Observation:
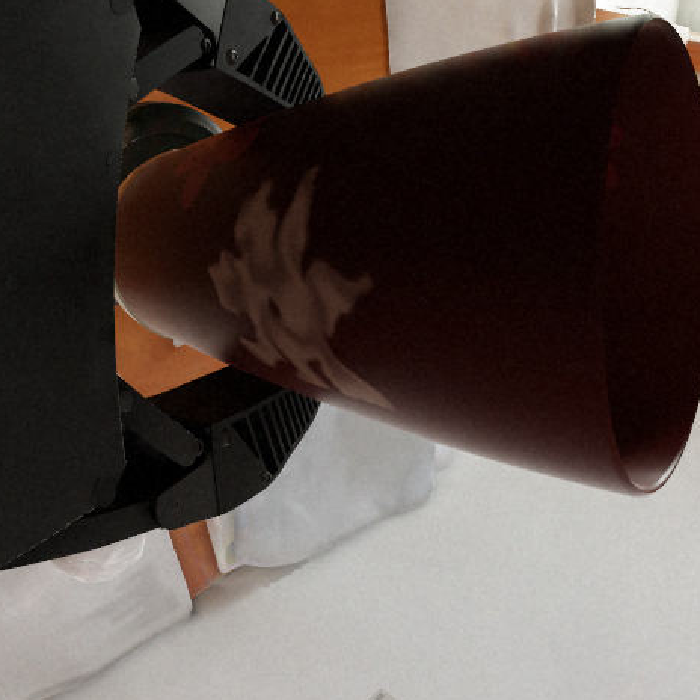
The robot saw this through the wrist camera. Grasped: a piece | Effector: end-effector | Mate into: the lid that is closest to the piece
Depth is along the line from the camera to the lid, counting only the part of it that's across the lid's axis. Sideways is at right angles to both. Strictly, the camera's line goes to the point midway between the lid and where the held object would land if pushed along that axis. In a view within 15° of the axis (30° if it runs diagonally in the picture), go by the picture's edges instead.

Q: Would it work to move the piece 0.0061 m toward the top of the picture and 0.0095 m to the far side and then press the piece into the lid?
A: No. Swing the piece's rear end 15° toward the bottom of the picture and 8° to the far side, pivoting on its leading end. Then make that move, and push it straight in.
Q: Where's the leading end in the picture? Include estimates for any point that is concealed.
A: (179, 244)
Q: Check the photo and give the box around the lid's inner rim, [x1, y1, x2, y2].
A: [88, 130, 231, 294]
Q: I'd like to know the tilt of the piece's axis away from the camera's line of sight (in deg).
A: 27
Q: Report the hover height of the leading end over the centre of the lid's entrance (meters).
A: 0.0389
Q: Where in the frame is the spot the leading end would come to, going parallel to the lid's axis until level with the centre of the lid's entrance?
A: (140, 215)
